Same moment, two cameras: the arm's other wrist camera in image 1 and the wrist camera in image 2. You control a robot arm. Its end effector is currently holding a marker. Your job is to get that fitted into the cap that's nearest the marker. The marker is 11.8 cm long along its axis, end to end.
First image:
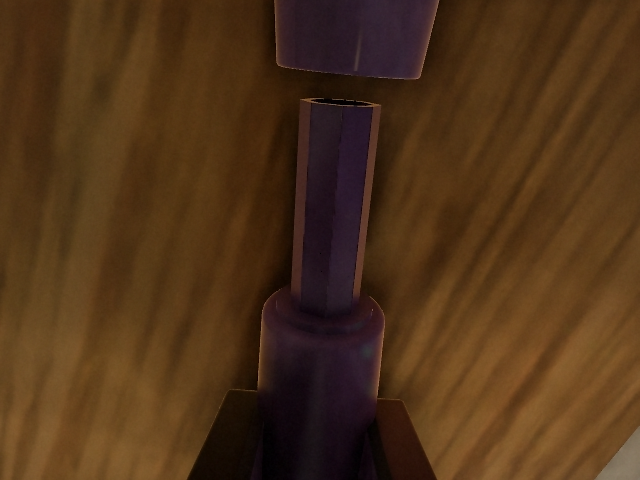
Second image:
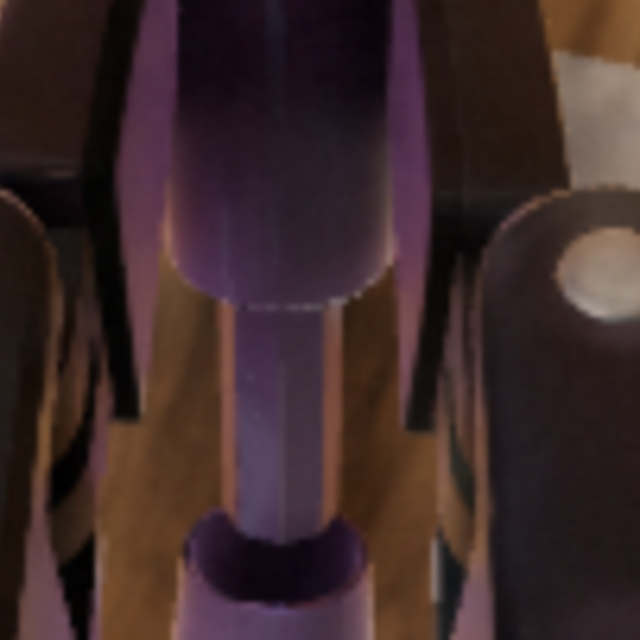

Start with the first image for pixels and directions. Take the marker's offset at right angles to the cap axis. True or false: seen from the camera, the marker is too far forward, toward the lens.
False
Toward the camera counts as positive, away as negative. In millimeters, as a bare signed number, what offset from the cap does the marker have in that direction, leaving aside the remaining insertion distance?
-2.0
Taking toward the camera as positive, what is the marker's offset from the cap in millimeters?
-2.0 mm
